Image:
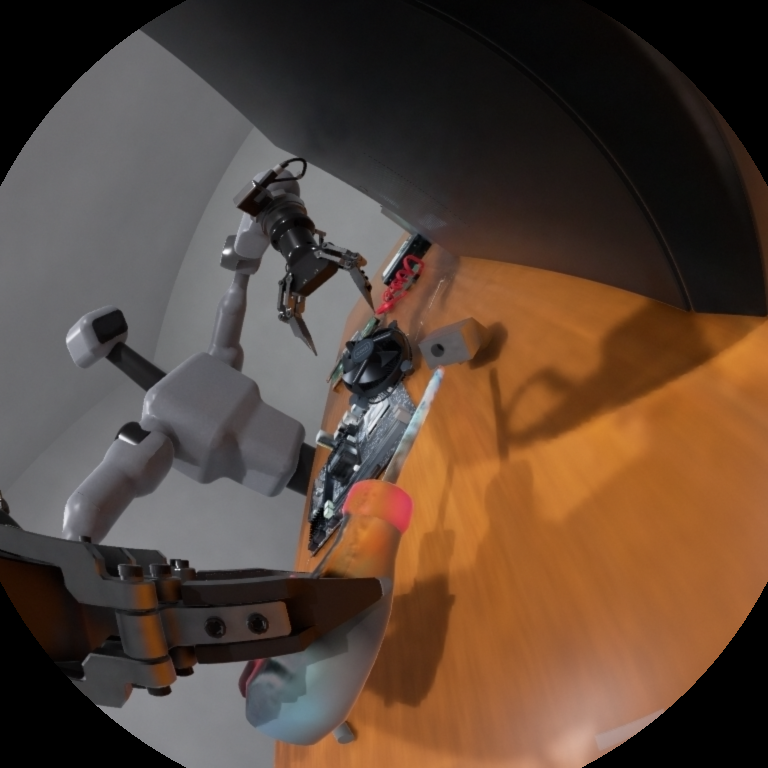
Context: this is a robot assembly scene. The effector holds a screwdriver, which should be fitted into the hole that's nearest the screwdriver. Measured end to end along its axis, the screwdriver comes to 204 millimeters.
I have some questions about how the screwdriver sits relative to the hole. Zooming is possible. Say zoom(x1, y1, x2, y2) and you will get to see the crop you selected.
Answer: zoom(400, 310, 500, 410)
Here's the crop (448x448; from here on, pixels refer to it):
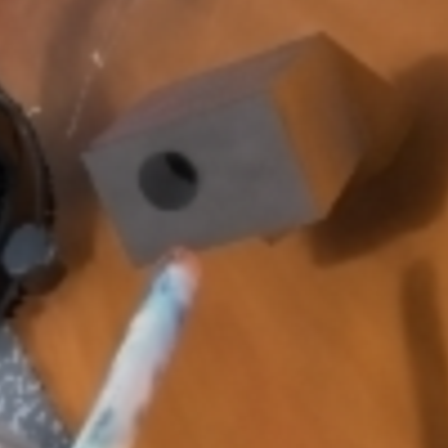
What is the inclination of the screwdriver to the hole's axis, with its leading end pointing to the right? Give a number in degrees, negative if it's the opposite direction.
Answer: -10
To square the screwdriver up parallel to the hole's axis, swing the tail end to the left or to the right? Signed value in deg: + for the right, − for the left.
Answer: -10
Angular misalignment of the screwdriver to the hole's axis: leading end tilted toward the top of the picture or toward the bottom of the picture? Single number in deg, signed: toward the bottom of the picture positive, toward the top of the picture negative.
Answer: -8
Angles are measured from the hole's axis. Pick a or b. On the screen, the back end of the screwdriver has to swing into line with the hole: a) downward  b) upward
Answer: b
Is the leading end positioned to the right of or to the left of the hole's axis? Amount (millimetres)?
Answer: right, 9.0 mm
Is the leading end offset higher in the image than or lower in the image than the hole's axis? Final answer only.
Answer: lower
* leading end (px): [181, 262]
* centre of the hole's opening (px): [168, 181]
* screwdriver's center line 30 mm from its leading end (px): [139, 396]
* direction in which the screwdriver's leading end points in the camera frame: [0.32, -0.60, 0.73]
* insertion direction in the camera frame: [0.48, -0.45, 0.75]
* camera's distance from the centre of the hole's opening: 21.0 cm
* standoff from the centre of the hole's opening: 18.6 mm
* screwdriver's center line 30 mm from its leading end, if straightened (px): [103, 359]
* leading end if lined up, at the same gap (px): [125, 226]
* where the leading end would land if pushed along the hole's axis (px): [220, 213]
